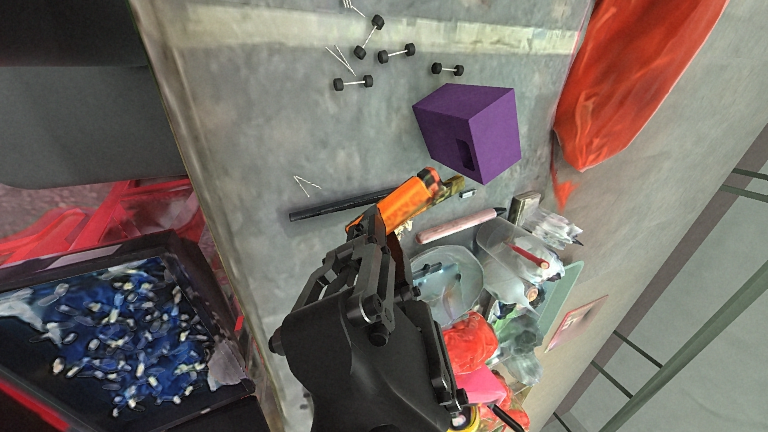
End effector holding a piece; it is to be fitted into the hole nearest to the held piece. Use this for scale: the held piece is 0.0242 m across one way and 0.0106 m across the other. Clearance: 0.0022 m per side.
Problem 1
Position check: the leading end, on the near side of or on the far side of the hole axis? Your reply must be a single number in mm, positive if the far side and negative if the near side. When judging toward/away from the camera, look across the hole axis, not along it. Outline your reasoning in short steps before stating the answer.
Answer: Leading end at [438, 177], hole at [465, 155]
Gap along the axis ≈ 28.5 mm
Pushed straight in, it lands at [467, 157]
Its miss has a component of 0.4 px to the near side
Scale that way ≈ 0.61 px/mm
Offset = 0.4 / 0.61 = 0.7 mm
Final answer: -0.7

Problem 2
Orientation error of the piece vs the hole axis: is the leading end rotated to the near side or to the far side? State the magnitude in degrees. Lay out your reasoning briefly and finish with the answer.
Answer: If it were straight, the piece would be seen about 71° from end-on
It's seen about 73° from end-on
Its back end leans 73 - 71 = 2° to the far side, so its leading end points to the near side
Final answer: Near side, 2°

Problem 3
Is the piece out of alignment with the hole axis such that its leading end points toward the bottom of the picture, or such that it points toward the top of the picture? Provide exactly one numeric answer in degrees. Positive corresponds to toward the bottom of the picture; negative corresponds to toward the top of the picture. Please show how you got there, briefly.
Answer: Leading end at [438, 177]
50 mm back along its center line: [386, 216]
If it were straight, that would be at [386, 214]
The difference has a component of 1.5 px toward the bottom of the picture
At about 1.31 px/mm, that's 1.5 / 1.31 = 1.1 mm
Its back end leans asin(1.1 / 50) = 1° that way, so its leading end points toward the top of the picture
Final answer: -1

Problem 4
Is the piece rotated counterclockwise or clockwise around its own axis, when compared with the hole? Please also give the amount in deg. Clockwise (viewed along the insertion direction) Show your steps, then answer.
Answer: Across its leading end, its midline runs from [431, 165] to [445, 189]
Matched to the hole, that would run from [433, 166] to [442, 187]
So it's rolled about 18° counterclockwise
Final answer: Counterclockwise, 18°

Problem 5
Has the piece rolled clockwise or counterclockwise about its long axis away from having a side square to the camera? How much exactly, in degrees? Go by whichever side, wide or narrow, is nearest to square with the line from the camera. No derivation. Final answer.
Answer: Clockwise, 20°

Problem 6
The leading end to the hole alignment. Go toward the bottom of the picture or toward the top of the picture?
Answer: Up

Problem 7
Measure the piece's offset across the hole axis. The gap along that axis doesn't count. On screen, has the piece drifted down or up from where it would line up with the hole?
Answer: Down
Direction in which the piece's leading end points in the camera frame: [0.80, -0.60, 0.04]
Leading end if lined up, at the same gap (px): [436, 175]
